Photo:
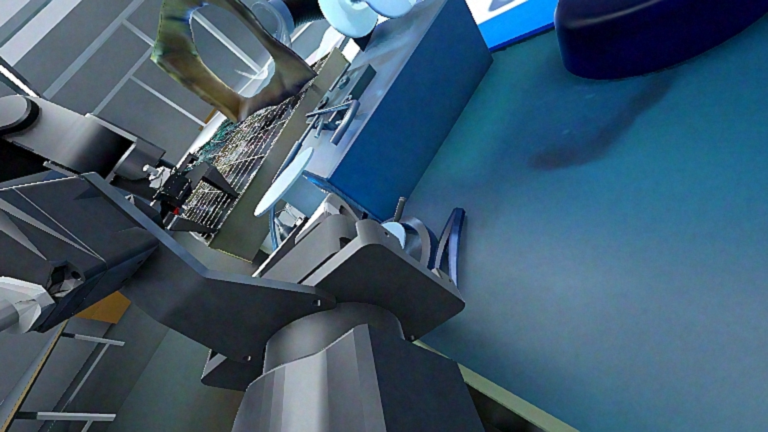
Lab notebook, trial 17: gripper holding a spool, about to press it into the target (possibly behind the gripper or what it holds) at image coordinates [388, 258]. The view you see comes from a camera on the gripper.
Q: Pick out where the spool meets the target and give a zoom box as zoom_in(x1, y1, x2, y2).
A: zoom_in(260, 160, 470, 370)
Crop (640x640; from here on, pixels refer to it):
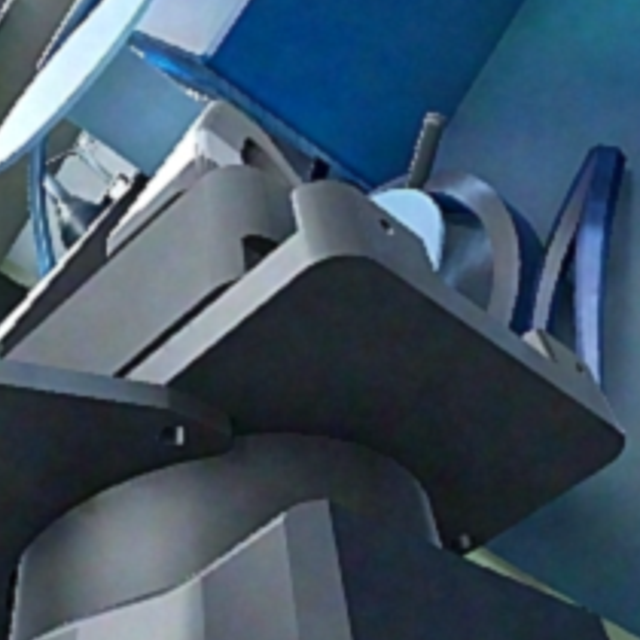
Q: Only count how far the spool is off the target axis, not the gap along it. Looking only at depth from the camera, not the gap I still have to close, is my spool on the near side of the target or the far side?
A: It's on the far side.
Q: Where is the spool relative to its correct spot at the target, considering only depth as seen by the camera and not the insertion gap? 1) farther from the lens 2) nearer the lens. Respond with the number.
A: 1
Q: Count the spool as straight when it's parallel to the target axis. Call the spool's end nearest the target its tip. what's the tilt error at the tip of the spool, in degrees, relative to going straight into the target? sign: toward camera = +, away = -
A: +9.0°
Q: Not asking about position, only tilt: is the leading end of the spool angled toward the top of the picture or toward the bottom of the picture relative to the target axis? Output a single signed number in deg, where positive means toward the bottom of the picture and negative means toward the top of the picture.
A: 5.1
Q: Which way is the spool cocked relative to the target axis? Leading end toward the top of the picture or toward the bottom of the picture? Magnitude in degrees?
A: down, 5.1 degrees
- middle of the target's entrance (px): (390, 300)
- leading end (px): (359, 280)
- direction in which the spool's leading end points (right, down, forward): [0.67, 0.58, 0.46]
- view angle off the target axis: 46.9 degrees
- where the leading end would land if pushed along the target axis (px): (378, 292)
